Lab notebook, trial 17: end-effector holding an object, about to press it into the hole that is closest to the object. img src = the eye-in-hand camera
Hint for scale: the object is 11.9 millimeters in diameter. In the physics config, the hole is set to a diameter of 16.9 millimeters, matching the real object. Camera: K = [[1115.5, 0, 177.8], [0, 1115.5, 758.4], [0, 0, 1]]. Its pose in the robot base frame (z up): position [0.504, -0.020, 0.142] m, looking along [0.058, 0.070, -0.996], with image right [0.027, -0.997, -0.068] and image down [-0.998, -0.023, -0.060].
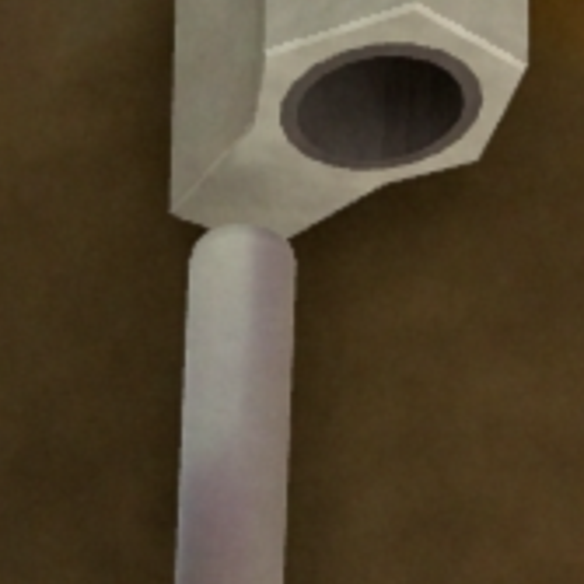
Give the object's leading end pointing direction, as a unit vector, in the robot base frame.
[1.00, -0.01, -0.08]
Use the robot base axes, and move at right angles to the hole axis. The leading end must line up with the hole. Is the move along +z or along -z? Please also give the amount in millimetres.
9.7 mm +z
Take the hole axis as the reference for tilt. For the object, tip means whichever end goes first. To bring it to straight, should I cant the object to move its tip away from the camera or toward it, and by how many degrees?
Tip toward the camera, 5°
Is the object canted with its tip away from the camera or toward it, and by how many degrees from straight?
Tip away from the camera, 5°
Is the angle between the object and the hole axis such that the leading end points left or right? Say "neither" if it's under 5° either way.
neither
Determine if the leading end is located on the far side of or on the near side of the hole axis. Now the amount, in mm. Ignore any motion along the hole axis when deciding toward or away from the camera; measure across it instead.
9.2 mm to the far side
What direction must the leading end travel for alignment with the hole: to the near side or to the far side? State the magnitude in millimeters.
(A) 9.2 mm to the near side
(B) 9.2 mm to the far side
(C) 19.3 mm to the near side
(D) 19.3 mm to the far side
A
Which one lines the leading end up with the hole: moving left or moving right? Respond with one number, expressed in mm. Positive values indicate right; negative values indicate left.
14.3
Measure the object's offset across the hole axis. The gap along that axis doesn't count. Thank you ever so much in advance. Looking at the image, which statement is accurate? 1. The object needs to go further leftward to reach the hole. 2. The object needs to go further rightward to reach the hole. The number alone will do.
2
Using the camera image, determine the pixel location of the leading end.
(243, 247)
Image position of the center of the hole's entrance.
(379, 112)
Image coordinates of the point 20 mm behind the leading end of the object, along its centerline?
(236, 415)
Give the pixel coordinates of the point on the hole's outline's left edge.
(295, 115)
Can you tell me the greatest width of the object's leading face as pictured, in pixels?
101
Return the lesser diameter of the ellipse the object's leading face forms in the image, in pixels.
60
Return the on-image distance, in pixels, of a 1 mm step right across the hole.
9.8
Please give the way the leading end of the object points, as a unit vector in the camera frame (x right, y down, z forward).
[0.05, -0.99, 0.14]
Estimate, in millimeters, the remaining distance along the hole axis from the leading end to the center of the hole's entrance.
9.1 mm
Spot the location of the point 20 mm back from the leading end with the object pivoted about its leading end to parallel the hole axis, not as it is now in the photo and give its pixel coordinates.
(239, 421)
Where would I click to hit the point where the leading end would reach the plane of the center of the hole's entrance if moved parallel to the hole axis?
(245, 169)
